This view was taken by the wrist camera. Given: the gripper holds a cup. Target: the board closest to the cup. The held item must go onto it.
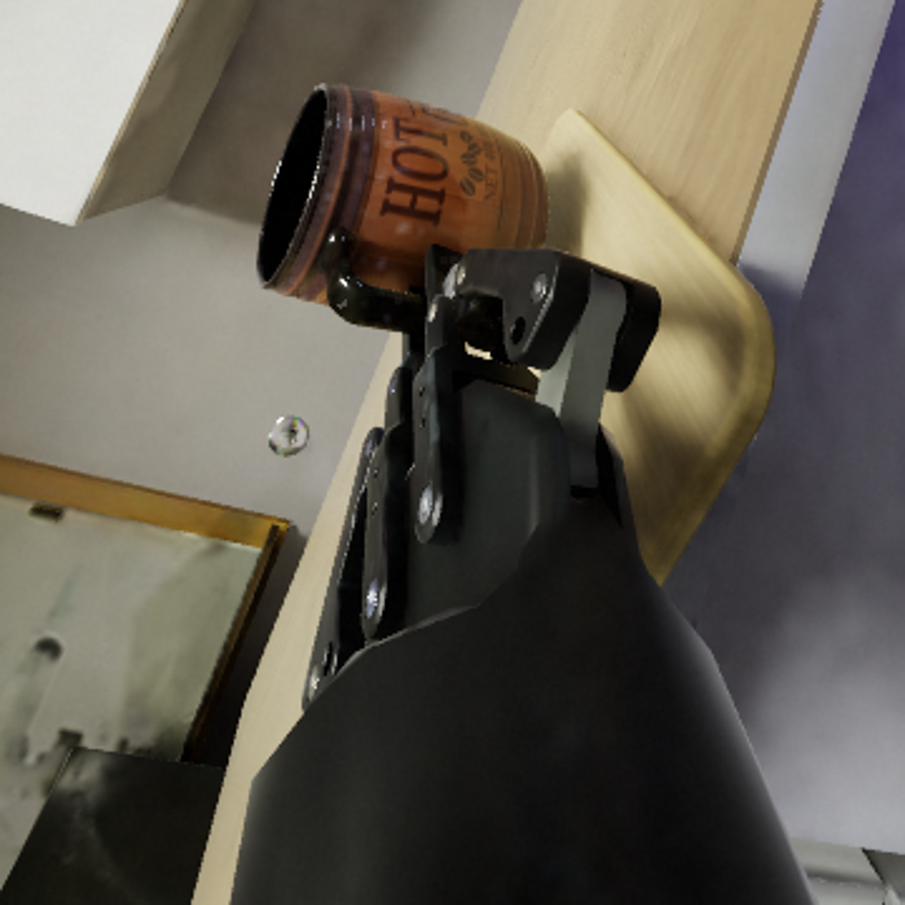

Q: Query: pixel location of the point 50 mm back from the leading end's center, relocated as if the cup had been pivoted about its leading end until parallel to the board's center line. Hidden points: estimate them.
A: (405, 190)
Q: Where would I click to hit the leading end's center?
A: (497, 223)
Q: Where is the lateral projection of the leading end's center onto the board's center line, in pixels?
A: (489, 275)
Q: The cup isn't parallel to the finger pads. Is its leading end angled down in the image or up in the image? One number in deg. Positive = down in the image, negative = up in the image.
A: -0.4
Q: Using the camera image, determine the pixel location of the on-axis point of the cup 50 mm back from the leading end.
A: (411, 202)
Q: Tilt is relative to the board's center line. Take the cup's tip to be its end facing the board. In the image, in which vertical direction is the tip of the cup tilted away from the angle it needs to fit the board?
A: Up
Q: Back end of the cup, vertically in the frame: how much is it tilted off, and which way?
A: 5.9°, down
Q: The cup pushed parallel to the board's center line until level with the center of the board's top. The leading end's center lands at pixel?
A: (553, 243)
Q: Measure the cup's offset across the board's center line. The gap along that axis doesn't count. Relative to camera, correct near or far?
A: Near
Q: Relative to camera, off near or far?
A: Far
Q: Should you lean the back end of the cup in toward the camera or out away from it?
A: away
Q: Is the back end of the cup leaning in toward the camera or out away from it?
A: toward
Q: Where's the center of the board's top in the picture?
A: (550, 296)
